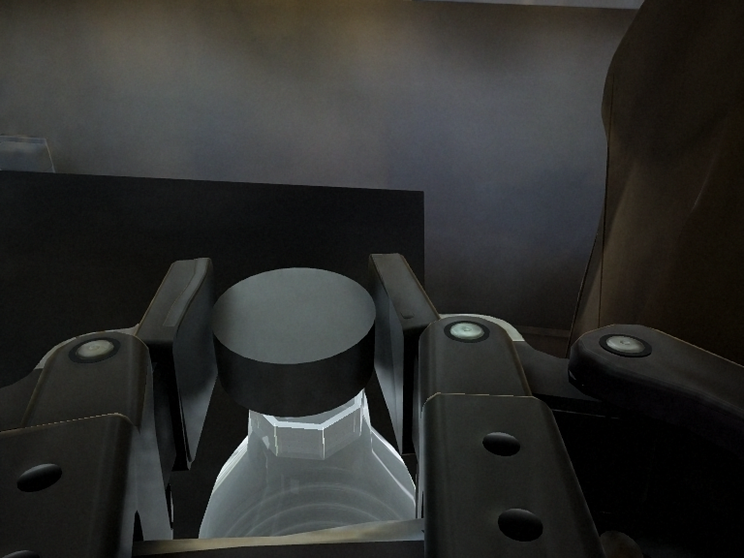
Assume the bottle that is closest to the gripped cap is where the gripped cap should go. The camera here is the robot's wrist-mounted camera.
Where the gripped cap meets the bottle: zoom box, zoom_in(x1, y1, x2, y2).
zoom_in(190, 300, 420, 530)
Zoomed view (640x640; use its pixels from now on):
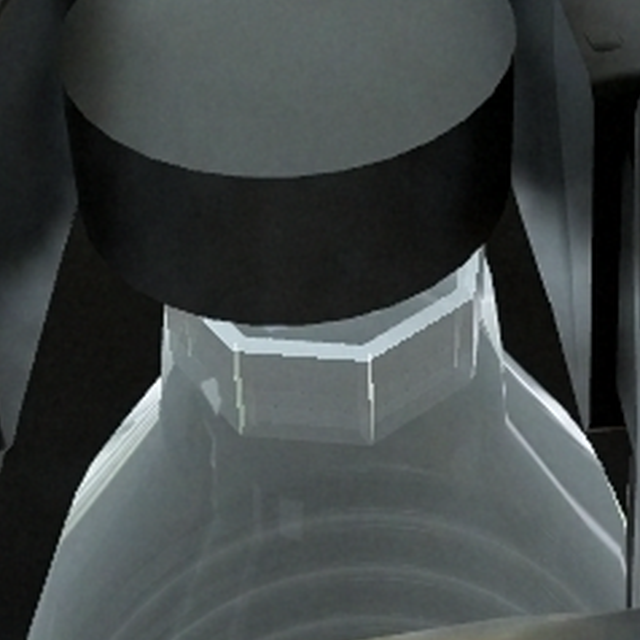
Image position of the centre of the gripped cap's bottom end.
[297, 169]
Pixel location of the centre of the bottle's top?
[327, 240]
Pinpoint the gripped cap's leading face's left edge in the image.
[78, 185]
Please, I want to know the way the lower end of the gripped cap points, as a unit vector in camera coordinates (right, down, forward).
[-0.02, 0.84, 0.54]
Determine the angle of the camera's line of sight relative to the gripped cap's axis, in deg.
50 degrees
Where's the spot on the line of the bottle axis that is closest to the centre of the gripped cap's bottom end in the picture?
[321, 126]
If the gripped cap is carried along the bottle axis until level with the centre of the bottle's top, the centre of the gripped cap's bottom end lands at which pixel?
[304, 285]
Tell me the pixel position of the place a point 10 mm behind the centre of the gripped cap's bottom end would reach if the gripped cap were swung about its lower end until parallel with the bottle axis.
[290, 54]
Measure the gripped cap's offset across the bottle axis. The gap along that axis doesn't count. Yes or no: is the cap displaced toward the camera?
Yes
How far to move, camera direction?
4.5 mm away from the camera.
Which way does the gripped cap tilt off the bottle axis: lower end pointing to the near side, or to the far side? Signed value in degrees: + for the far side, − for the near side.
-1
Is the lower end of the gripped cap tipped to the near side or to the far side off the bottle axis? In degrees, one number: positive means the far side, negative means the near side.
-1
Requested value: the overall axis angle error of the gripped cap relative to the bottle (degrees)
1 degree
